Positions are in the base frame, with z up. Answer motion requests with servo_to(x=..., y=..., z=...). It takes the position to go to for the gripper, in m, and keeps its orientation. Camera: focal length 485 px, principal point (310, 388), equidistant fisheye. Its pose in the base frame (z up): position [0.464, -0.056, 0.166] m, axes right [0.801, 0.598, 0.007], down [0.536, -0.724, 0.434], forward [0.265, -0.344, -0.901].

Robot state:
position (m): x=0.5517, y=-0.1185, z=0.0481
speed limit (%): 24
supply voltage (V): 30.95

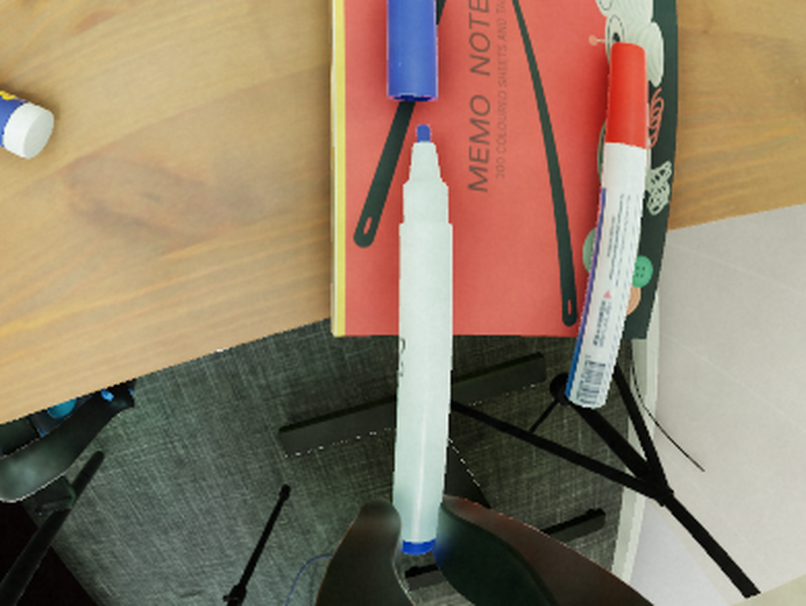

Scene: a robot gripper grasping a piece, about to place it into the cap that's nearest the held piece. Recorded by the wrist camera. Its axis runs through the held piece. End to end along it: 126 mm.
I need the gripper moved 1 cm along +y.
servo_to(x=0.5517, y=-0.1085, z=0.0481)
